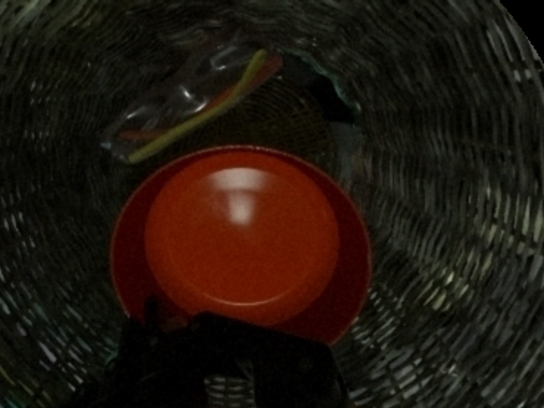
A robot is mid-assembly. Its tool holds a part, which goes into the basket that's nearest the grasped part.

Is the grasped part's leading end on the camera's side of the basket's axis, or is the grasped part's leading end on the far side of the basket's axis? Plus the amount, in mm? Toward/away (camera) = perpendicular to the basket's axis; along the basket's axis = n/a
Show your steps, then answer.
Leading end at [241, 241], basket at [240, 182]
Gap along the axis ≈ 6.8 mm
Pushed straight in, it lands at [241, 235]
Its miss has a component of 53.1 px away from the camera
Scale that way ≈ 1.67 px/mm
Offset = 53.1 / 1.67 = 31.8 mm
Answer: 31.8 mm to the far side
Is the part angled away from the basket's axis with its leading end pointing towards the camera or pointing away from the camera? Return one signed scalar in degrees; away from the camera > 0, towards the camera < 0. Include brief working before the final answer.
If it were straight, the part would be seen about 29° from end-on
It's seen about 26° from end-on
Its rear end leans 29 - 26 = 3° towards the camera, so its leading end points away from the camera
Answer: +3
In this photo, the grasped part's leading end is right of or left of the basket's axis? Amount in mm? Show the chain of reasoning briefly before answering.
Leading end at [241, 241], basket at [240, 182]
Gap along the axis ≈ 6.8 mm
Pushed straight in, it lands at [241, 235]
Its miss has a component of 1.4 px right
Scale that way ≈ 1.82 px/mm
Offset = 1.4 / 1.82 = 0.8 mm
Answer: 0.8 mm right
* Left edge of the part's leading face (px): [161, 240]
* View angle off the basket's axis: 18°
